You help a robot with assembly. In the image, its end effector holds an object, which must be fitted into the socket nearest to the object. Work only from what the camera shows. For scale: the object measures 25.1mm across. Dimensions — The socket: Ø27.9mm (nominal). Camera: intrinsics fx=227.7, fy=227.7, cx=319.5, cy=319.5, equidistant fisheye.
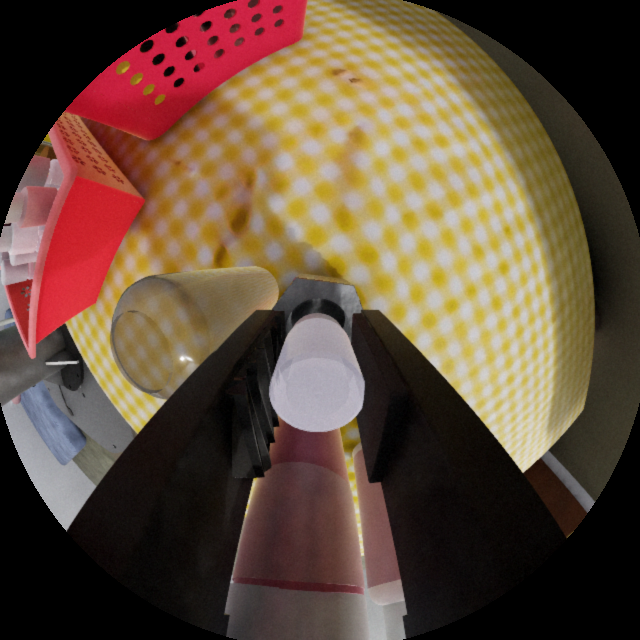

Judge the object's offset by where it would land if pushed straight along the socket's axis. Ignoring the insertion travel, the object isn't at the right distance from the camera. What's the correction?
Bring it closer to the camera.

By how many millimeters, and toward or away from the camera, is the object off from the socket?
3.3 mm away from the camera.
